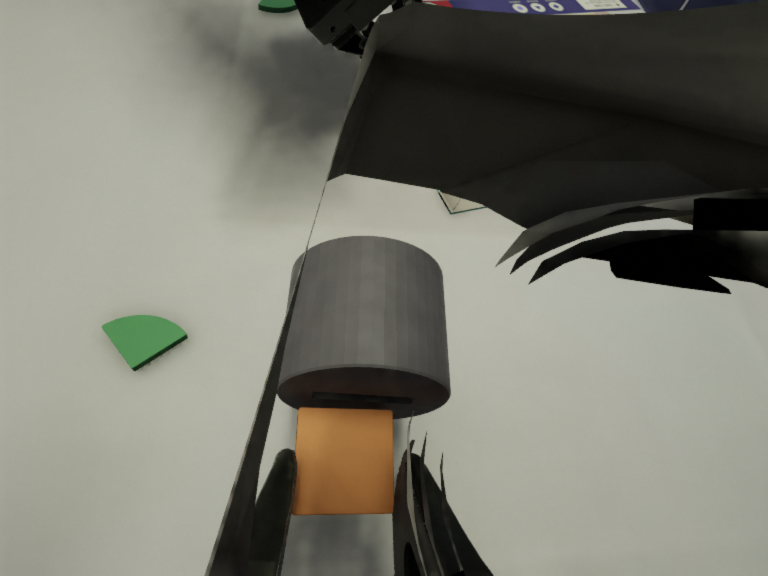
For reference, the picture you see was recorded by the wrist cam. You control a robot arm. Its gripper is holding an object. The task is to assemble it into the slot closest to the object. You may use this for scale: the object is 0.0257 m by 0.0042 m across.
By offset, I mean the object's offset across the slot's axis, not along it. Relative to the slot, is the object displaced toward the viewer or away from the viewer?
Away from the viewer
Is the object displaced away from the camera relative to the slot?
Yes
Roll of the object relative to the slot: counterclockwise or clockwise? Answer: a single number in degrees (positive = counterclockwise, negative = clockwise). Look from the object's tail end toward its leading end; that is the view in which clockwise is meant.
-3
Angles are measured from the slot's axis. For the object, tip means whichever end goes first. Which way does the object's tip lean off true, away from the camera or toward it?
Toward
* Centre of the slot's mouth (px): (363, 398)
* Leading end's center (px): (345, 409)
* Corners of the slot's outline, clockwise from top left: (312, 391), (415, 397), (411, 404), (311, 398)
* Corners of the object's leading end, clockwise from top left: (298, 406), (393, 409), (389, 412), (297, 409)
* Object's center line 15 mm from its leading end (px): (344, 468)
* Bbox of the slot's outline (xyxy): [311, 391, 415, 404]
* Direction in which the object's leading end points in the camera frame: [-0.01, -0.91, 0.42]
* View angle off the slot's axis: 73 deg
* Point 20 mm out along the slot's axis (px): (361, 478)
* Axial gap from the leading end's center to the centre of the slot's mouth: 1.8 mm
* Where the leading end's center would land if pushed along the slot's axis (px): (346, 403)
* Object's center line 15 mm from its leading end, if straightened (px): (342, 467)
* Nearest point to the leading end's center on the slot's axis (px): (363, 404)
